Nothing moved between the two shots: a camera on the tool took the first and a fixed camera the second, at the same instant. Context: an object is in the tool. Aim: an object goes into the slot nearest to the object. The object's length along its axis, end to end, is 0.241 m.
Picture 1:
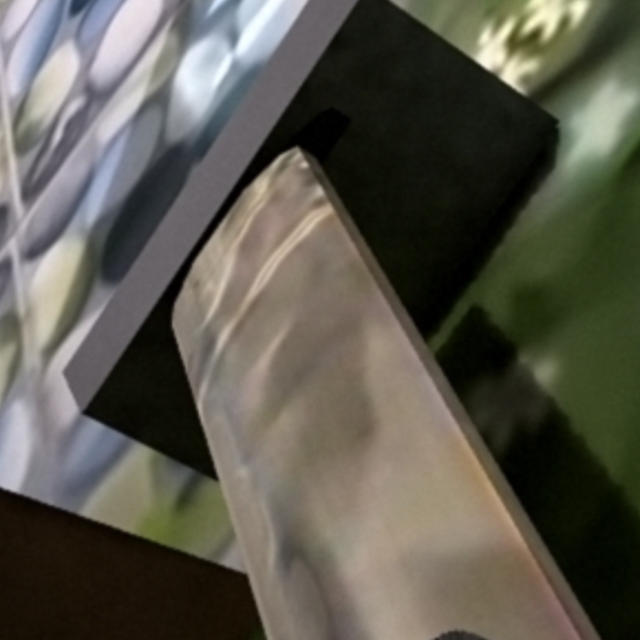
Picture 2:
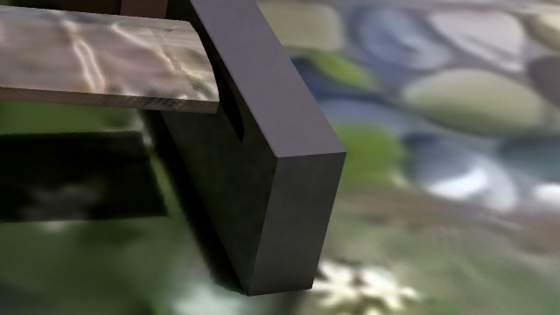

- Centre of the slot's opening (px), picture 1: [270, 202]
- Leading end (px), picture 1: [235, 237]
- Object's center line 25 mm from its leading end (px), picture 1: [253, 279]
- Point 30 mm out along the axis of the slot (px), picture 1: [312, 250]
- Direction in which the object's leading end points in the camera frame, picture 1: [-0.21, -0.41, 0.89]
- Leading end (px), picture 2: [201, 60]
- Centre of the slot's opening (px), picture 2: [220, 87]
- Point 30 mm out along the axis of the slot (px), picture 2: [130, 92]
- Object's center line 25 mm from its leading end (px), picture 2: [127, 55]
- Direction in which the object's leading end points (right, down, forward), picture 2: [0.92, 0.04, 0.38]
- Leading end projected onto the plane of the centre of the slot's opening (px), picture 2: [213, 60]
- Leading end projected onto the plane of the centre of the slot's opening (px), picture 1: [230, 230]
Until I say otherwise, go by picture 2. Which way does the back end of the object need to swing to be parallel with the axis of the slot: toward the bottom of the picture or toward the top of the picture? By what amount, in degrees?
Down, 7°
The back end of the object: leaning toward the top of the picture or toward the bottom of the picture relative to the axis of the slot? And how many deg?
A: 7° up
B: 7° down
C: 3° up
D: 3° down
A
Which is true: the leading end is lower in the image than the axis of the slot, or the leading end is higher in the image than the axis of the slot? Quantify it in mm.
Higher, 8.9 mm
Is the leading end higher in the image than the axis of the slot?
Yes
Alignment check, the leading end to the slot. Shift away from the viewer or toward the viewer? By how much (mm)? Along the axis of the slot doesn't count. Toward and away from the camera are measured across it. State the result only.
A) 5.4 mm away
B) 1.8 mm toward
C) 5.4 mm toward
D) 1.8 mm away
C
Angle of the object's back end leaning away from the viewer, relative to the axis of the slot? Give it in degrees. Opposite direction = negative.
0
